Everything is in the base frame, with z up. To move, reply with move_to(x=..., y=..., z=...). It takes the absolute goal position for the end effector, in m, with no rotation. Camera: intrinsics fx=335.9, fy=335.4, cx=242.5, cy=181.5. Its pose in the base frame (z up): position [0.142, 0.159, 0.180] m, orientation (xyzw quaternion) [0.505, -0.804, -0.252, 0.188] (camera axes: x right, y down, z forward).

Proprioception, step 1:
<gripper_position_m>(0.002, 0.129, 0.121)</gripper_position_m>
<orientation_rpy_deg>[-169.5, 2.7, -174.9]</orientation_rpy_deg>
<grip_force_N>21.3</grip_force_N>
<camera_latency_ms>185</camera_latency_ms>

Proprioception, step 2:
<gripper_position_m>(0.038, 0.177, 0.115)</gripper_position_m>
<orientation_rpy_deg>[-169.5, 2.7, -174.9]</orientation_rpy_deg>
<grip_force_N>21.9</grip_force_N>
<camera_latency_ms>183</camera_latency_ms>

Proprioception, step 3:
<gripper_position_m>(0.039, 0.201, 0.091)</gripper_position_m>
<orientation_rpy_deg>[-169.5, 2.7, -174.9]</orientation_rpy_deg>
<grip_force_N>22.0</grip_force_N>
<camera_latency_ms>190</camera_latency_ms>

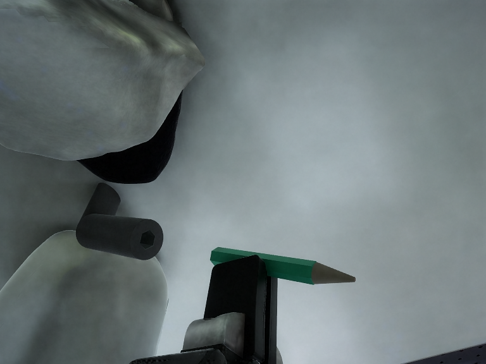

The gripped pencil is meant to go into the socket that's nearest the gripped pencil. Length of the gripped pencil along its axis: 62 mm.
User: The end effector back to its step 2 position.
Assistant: move_to(x=0.038, y=0.177, z=0.115)
